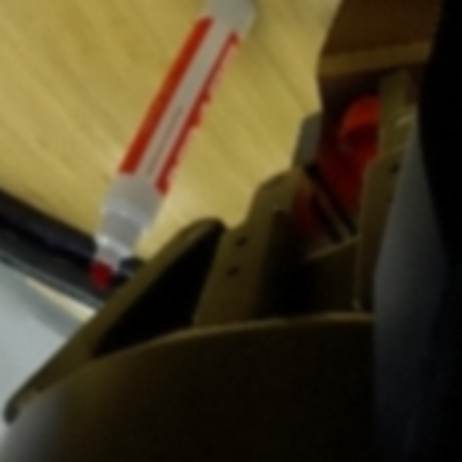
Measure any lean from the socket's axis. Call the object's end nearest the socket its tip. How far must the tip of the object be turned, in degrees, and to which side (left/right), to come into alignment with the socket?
3 degrees, left
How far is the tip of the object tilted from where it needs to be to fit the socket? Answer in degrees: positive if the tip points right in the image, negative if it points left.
+3°
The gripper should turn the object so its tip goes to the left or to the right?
So the tip goes to the left.
